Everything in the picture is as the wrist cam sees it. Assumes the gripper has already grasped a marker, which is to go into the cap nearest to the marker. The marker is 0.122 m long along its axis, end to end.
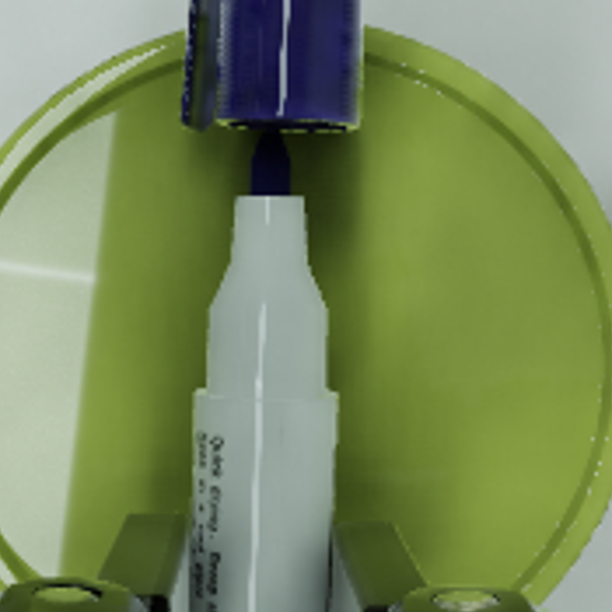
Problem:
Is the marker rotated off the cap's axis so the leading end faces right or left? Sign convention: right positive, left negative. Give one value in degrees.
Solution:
-2

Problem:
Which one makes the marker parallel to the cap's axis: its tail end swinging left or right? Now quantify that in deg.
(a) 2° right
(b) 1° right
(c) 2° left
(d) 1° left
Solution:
c

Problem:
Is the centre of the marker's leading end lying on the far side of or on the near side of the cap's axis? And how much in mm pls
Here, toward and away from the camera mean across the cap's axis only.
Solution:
Hard to tell from this view: probably between 14.0 mm to the near side and 4.0 mm to the far side. I'd look again from closer, or from another side.

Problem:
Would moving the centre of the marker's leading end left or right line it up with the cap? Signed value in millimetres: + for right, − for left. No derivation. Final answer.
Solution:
1.8
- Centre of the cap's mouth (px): [288, 125]
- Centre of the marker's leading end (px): [271, 128]
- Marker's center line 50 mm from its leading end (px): [260, 585]
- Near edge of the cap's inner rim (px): [288, 119]
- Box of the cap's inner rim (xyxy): [227, 119, 348, 131]
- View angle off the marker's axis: 84°

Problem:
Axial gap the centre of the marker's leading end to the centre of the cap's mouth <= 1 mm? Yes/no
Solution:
Yes
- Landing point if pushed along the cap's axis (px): [271, 124]
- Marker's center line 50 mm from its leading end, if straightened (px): [246, 583]
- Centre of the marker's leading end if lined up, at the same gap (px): [287, 128]
